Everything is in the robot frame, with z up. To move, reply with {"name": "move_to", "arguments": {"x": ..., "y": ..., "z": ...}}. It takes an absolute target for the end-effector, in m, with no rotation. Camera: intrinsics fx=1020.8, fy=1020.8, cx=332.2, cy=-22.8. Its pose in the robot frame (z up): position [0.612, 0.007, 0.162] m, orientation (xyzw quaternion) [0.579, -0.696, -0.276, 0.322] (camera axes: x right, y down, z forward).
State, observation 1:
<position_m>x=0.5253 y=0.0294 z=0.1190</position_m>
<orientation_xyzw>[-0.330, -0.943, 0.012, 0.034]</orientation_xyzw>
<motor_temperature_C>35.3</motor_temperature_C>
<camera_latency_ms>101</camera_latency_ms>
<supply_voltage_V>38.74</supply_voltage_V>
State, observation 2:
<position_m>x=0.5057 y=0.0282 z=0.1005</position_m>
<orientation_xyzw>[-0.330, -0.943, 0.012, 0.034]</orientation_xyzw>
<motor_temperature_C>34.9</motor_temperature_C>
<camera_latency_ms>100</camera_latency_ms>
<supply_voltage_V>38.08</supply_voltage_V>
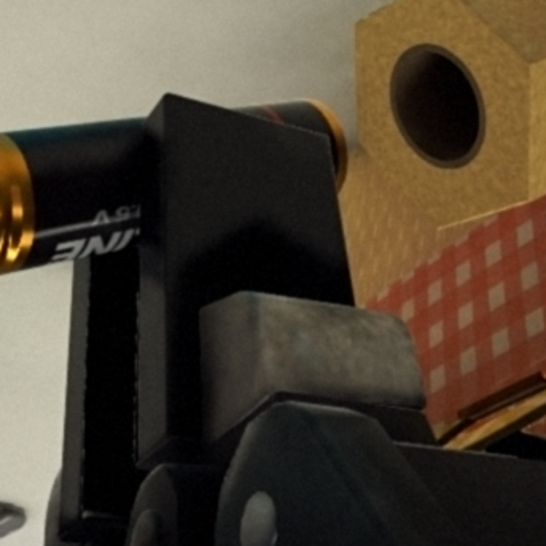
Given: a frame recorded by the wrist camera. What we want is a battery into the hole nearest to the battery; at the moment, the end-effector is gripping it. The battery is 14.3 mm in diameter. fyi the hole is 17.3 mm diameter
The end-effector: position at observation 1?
x=0.5253 y=0.0294 z=0.1190
